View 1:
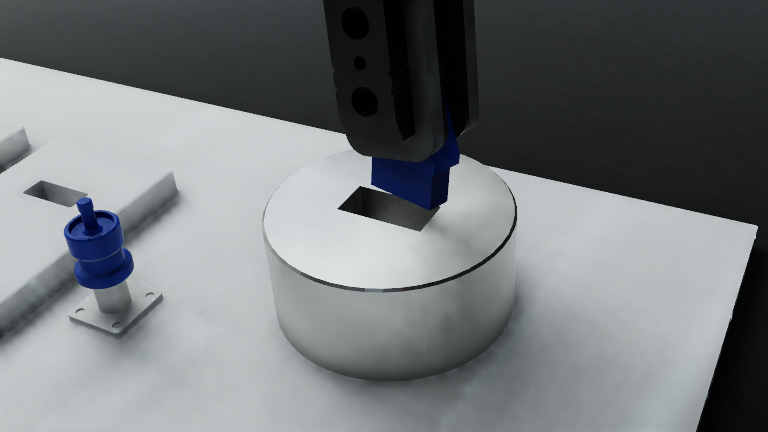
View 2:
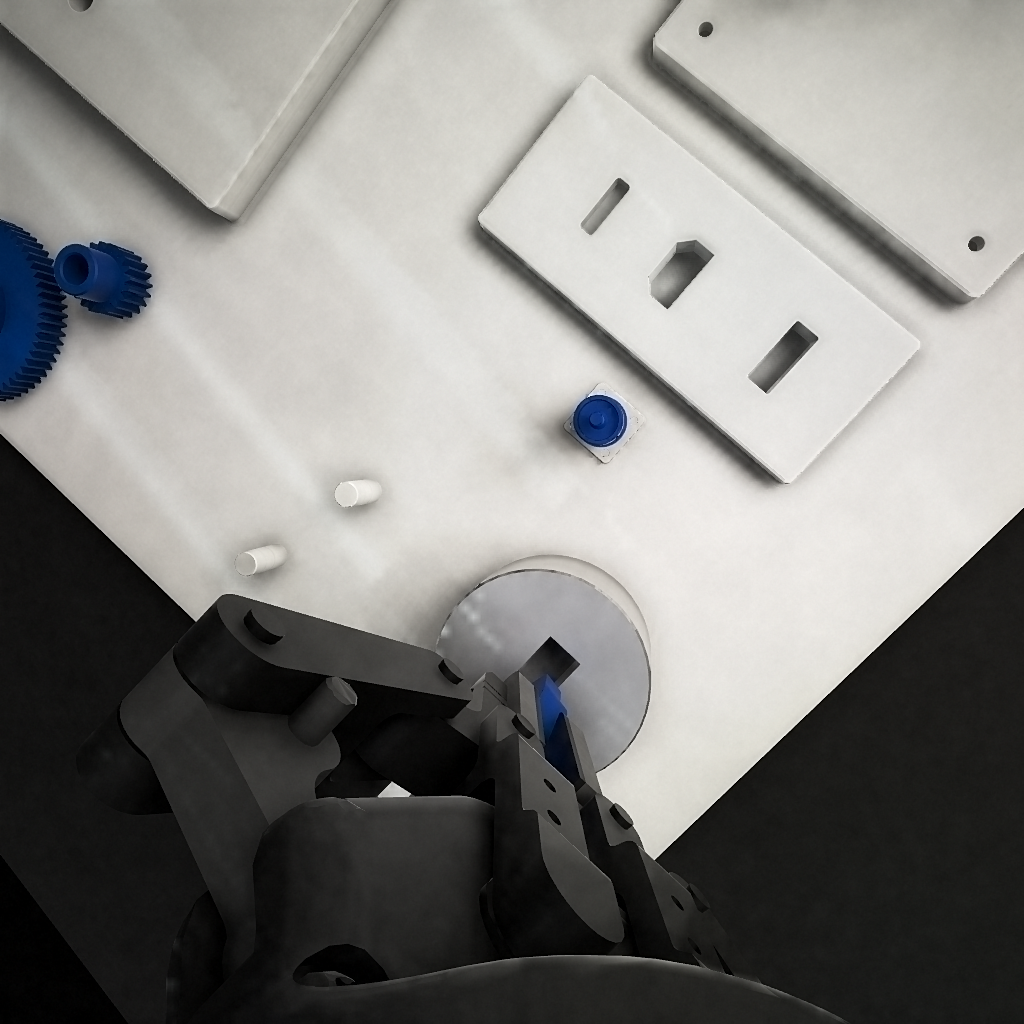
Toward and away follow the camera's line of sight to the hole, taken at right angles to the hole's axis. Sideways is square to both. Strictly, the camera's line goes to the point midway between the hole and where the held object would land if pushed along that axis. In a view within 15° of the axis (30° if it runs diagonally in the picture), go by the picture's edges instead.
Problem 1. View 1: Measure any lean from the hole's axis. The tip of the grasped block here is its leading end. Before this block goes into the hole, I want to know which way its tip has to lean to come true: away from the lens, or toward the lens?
Away from the lens
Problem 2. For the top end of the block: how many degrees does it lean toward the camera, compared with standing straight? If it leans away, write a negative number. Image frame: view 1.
-6°
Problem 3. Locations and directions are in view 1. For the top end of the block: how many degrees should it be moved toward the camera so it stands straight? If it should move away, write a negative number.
+6°
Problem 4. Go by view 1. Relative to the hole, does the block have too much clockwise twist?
Yes.
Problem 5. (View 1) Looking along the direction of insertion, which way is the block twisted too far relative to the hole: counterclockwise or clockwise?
clockwise
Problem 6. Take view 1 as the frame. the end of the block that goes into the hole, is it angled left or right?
left
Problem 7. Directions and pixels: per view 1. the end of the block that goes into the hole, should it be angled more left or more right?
right
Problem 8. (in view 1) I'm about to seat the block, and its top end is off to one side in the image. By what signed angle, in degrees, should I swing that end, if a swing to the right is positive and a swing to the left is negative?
-5°
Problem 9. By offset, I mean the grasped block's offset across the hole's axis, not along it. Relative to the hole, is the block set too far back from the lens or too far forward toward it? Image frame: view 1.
Too far forward toward the lens, 1 mm.
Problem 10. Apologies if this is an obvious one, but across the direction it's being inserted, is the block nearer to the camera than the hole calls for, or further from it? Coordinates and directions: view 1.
nearer
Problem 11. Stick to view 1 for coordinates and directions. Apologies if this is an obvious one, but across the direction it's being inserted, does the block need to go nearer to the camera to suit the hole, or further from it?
further
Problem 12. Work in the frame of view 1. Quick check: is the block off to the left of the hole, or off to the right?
It's off to the right.
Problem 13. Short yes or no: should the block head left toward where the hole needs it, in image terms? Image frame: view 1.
Yes
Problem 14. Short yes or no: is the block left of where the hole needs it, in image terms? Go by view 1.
No
